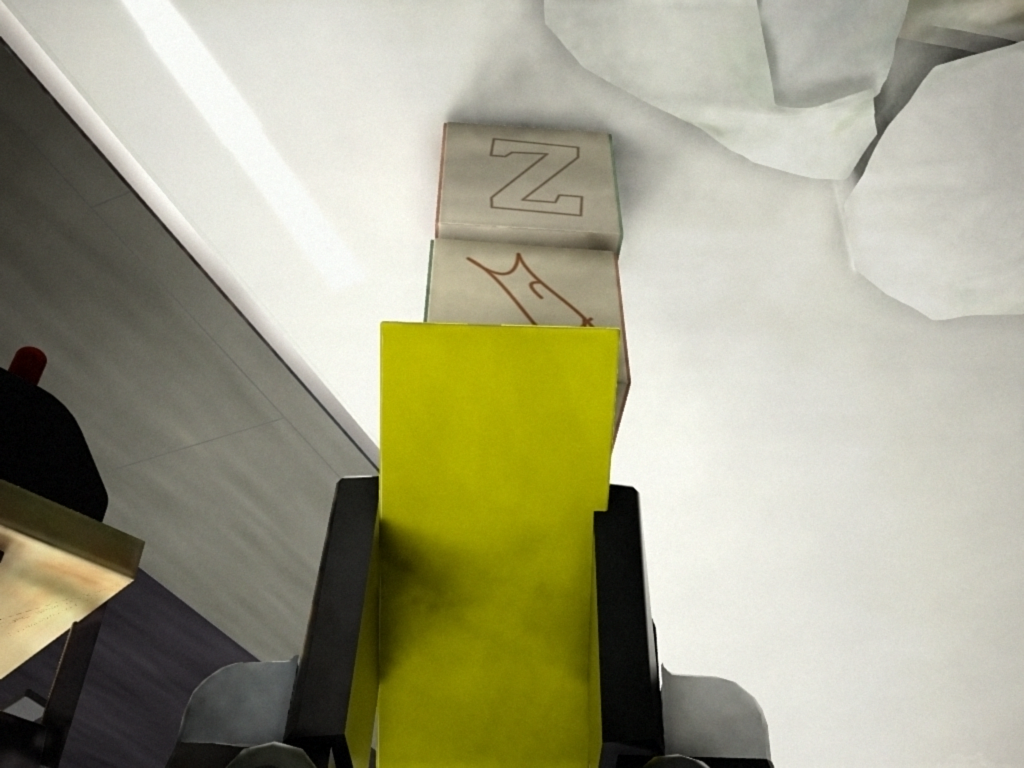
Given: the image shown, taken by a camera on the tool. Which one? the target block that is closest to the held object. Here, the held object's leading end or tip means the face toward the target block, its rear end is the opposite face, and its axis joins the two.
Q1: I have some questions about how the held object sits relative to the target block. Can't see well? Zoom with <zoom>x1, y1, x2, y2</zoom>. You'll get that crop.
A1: <zoom>190, 120, 810, 740</zoom>
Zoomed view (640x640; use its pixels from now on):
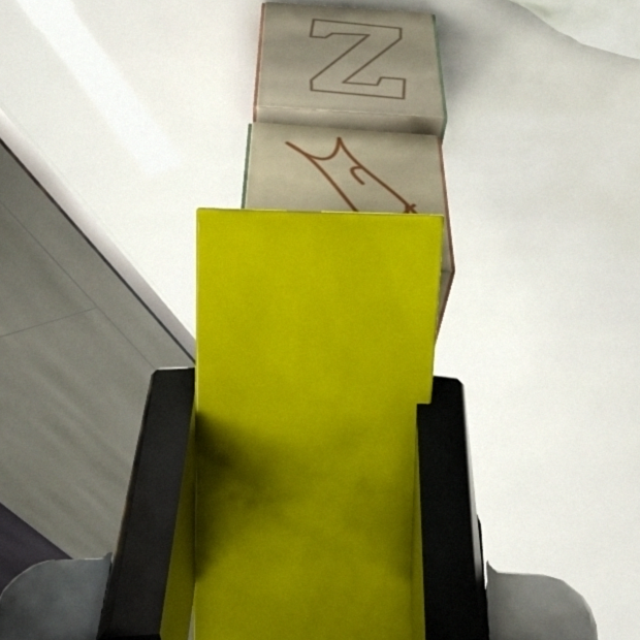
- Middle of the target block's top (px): [336, 332]
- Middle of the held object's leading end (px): [314, 392]
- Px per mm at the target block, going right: 6.7
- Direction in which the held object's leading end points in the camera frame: [0.01, -0.61, 0.79]
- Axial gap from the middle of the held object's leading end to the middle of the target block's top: 13 mm
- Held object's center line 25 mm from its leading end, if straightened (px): [311, 559]
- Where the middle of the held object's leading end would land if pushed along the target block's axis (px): [315, 322]
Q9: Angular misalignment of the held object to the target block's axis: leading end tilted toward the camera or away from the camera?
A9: Away
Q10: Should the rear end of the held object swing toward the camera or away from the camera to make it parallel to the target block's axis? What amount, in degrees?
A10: Away, 9.8°
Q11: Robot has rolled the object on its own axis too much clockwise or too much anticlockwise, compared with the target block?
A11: anticlockwise
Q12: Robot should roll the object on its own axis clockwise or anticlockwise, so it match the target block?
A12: clockwise
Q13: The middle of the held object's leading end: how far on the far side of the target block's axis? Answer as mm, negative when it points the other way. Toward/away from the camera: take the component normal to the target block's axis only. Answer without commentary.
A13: -2
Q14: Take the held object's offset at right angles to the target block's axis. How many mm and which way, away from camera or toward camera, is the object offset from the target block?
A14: 2 mm toward the camera.
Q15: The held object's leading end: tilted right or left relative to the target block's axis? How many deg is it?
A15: Right, 0.6°
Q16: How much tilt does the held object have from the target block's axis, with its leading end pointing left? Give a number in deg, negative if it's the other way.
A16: -0.6
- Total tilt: 9.8°
